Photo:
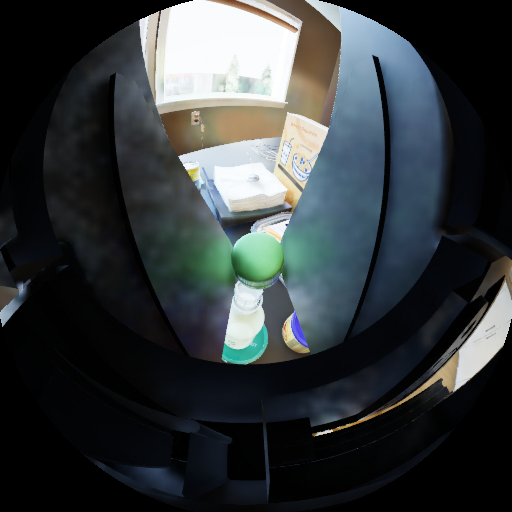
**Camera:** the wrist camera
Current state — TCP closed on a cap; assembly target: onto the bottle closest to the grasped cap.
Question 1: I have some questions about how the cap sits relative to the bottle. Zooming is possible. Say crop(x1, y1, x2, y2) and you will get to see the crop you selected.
crop(210, 210, 340, 340)
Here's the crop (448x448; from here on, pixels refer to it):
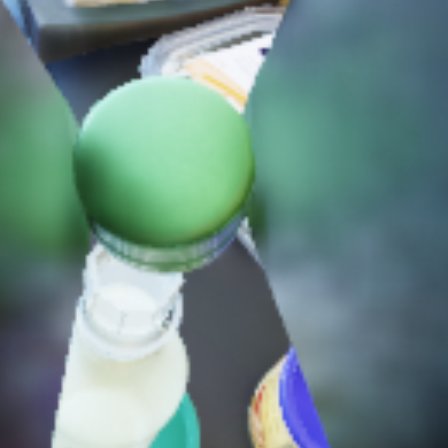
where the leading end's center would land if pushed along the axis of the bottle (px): (137, 292)
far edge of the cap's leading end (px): (181, 121)
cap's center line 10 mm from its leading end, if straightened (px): (175, 155)
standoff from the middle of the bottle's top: 0.037 m
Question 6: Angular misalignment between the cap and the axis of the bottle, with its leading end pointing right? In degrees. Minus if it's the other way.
5
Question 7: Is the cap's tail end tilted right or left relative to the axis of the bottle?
left
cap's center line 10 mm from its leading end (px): (164, 172)
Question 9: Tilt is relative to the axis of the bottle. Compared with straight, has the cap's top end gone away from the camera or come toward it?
Toward
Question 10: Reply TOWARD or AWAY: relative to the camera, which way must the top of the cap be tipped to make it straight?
AWAY
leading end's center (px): (165, 194)
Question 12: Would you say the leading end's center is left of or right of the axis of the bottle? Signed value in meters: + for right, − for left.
0.002
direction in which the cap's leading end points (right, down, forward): [0.02, 0.36, 0.93]
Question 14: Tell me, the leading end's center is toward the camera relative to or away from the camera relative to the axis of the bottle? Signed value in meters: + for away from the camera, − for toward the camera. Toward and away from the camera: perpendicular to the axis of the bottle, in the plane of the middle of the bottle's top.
-0.005
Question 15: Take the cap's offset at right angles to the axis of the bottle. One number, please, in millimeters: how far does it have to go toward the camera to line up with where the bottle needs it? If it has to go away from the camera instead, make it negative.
-5 mm
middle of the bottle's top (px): (135, 268)
